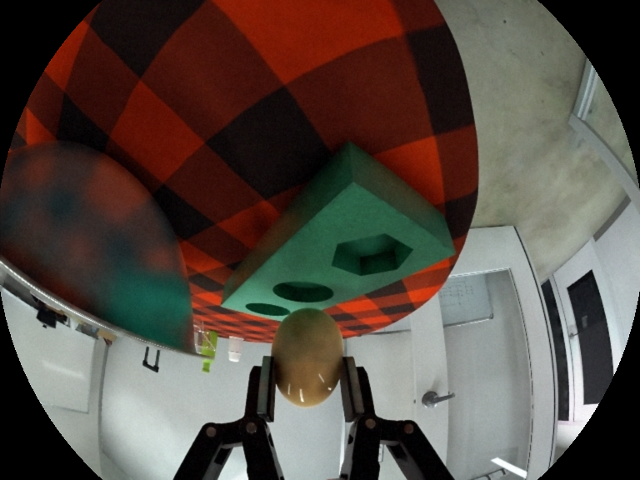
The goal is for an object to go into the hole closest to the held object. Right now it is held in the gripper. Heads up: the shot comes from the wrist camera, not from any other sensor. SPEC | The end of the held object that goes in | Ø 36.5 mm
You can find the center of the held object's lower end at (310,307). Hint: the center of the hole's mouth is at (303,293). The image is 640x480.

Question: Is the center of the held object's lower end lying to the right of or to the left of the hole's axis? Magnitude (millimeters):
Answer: 6 mm right
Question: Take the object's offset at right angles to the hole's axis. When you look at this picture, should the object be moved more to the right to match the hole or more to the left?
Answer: left
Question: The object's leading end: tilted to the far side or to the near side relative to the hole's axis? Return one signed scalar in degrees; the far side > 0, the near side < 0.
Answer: -12
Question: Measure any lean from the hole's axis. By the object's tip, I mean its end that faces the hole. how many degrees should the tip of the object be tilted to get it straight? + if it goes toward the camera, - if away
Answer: -12°
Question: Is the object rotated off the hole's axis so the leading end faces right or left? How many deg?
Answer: 0°
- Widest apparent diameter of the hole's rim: 61 px
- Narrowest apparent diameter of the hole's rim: 21 px
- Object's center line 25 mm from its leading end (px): (308,346)
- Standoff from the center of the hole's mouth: 10 mm
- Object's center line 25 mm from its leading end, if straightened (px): (308,346)
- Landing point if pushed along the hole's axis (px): (311,293)
